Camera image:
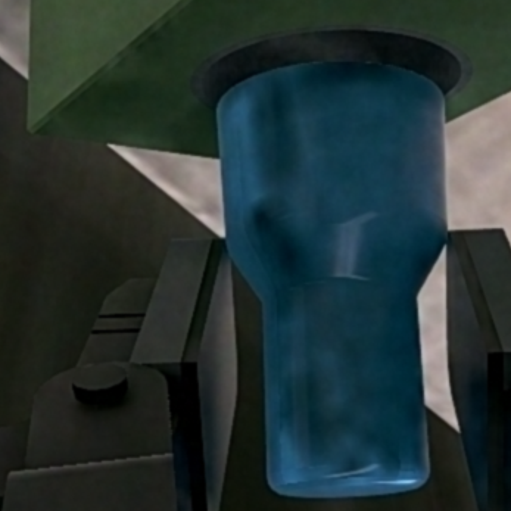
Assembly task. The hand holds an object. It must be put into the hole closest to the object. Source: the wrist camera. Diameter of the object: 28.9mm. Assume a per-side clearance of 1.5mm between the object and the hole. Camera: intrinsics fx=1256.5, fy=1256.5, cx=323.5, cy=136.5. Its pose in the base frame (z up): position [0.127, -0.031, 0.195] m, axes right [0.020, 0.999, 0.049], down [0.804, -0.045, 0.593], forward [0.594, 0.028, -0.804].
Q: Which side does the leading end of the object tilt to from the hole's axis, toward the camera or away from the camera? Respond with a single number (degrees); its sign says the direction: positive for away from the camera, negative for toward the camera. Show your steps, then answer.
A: Leading end at (330, 107)
30 mm back along its center line: (341, 340)
If it were straight, that would be at (343, 342)
The difference has a component of 1.7 px toward the camera
At about 1.38 px/mm, that's 1.7 / 1.38 = 1.2 mm
Its tail end leans asin(1.2 / 30) = 2° that way, so its leading end points away from the camera
Answer: 2

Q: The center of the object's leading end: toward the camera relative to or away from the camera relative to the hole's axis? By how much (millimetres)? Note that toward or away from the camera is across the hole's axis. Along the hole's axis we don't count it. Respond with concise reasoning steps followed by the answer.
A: Leading end at (330, 107), hole at (331, 82)
Gap along the axis ≈ 1.2 mm
Pushed straight in, it lands at (329, 98)
Its miss has a component of 16.1 px away from the camera
Scale that way ≈ 2.82 px/mm
Offset = 16.1 / 2.82 = 5.7 mm
Answer: away, 5.7 mm

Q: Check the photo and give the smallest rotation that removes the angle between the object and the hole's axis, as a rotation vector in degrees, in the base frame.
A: [0, 2, 0]

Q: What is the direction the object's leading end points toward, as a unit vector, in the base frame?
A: [-0.54, 0.01, -0.84]

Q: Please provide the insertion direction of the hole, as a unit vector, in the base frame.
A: [-0.57, 0.00, -0.82]
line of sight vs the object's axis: 68°
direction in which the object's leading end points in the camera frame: [-0.04, -0.93, 0.36]
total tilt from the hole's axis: 2°
